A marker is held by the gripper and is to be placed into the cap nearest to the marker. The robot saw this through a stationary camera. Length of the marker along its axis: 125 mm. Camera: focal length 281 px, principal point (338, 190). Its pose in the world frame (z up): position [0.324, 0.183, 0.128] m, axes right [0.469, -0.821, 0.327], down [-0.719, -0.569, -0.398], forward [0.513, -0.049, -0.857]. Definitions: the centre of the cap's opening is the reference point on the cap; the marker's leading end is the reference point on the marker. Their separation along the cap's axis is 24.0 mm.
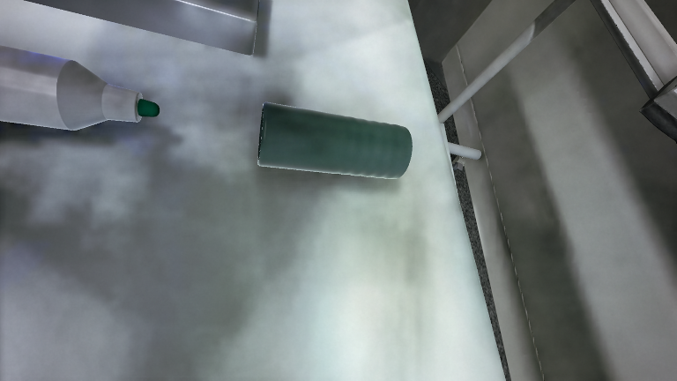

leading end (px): (159, 110)
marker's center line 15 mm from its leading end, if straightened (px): (83, 99)
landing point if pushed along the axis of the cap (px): (261, 125)
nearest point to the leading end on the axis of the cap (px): (158, 120)
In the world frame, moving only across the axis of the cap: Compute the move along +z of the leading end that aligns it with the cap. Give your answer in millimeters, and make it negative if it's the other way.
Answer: -1
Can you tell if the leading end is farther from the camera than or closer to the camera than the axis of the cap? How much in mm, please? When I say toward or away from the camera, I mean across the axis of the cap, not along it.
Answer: Can't tell exactly from this view: somewhere between 8 mm closer and 19 mm farther. A closer look or another angle would help.
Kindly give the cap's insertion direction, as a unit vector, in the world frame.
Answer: [0.55, -0.84, 0.01]
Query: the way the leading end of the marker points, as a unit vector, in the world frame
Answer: [0.57, -0.82, -0.07]
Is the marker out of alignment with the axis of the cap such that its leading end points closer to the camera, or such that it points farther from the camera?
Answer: farther
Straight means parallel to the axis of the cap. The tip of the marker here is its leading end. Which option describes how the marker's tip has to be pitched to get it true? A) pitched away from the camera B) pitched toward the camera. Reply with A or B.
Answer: B
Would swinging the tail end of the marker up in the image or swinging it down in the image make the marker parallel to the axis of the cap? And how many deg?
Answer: 1 degree down
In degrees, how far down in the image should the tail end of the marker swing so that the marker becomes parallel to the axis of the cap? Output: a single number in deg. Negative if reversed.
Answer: 1
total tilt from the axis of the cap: 5 degrees
